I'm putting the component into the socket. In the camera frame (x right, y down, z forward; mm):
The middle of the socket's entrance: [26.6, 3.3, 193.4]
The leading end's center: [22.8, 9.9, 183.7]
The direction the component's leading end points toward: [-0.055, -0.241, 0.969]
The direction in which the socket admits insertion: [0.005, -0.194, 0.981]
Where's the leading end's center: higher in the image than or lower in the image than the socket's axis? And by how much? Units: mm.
4.6 mm lower

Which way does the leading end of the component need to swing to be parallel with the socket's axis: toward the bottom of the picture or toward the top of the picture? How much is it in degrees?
3 degrees down

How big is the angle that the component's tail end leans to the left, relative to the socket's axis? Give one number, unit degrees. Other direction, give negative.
-3

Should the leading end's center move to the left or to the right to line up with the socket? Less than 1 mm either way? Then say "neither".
right
